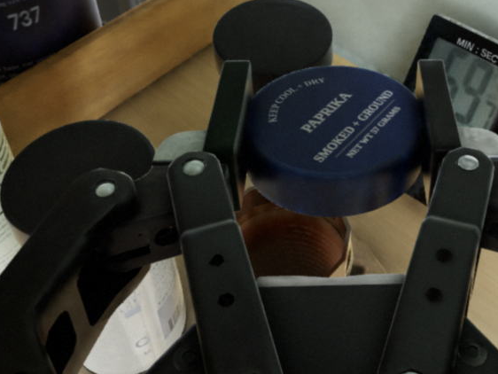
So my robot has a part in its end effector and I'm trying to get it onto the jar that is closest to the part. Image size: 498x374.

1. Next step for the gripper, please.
Swing the part's upper end 10 deg closer to the camera, pivoting on its leading end. Move the part 15.5 mm left and 2.6 mm farther from the camera. Then push it straight on.
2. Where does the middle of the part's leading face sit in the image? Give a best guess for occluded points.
[334, 152]
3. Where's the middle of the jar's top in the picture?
[283, 233]
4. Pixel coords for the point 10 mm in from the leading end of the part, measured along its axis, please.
[334, 124]
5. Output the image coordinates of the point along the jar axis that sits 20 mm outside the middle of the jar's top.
[281, 195]
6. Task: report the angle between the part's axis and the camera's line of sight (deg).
49 deg
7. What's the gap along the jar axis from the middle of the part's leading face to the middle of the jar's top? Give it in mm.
42.8 mm
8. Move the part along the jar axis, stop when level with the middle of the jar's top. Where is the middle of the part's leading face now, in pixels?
[331, 238]
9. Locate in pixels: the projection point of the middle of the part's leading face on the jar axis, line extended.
[278, 146]
